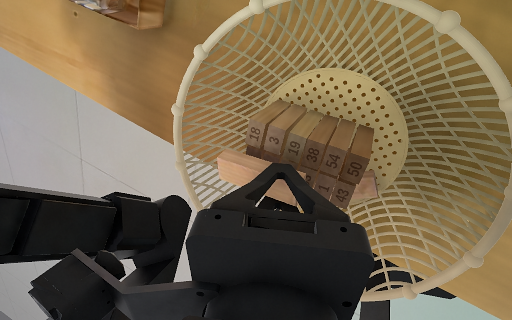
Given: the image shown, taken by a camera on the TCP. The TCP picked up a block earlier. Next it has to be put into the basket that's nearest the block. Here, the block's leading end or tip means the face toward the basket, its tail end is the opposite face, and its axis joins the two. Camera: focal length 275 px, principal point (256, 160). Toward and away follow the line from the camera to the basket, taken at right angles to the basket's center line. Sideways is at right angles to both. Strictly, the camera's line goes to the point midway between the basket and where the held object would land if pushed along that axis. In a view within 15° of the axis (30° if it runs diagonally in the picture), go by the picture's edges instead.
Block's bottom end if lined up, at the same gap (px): (305, 181)
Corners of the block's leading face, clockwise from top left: (226, 148), (306, 173), (303, 195), (228, 169)
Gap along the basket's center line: 6.3 mm
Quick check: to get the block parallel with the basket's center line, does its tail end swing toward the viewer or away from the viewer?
Toward
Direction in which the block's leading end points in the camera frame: [0.47, -0.52, 0.71]
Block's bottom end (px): (263, 171)
